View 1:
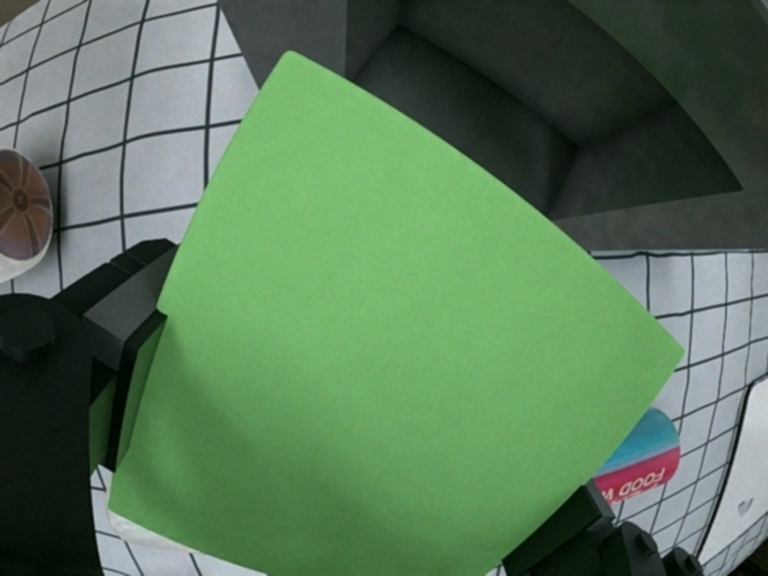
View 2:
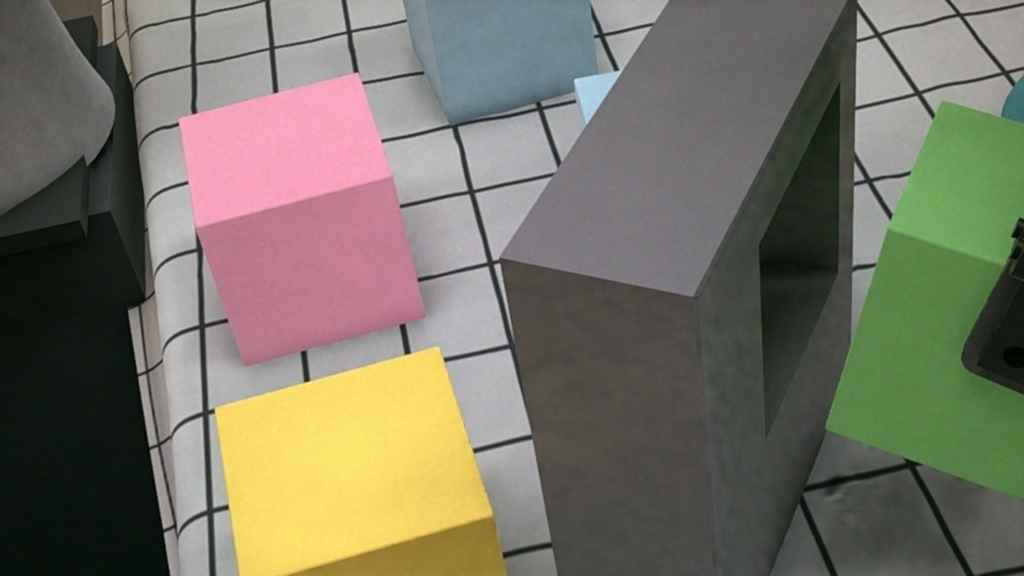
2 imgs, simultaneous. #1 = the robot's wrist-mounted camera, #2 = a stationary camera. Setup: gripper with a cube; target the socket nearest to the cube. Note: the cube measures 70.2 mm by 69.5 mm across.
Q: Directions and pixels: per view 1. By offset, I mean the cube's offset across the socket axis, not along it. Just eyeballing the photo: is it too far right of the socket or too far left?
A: It's too far right.
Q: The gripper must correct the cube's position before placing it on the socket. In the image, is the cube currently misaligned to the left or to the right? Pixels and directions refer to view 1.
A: To the right
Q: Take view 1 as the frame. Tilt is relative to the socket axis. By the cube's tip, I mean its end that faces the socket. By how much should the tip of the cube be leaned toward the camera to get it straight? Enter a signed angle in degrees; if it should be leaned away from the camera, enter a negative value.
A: -11°
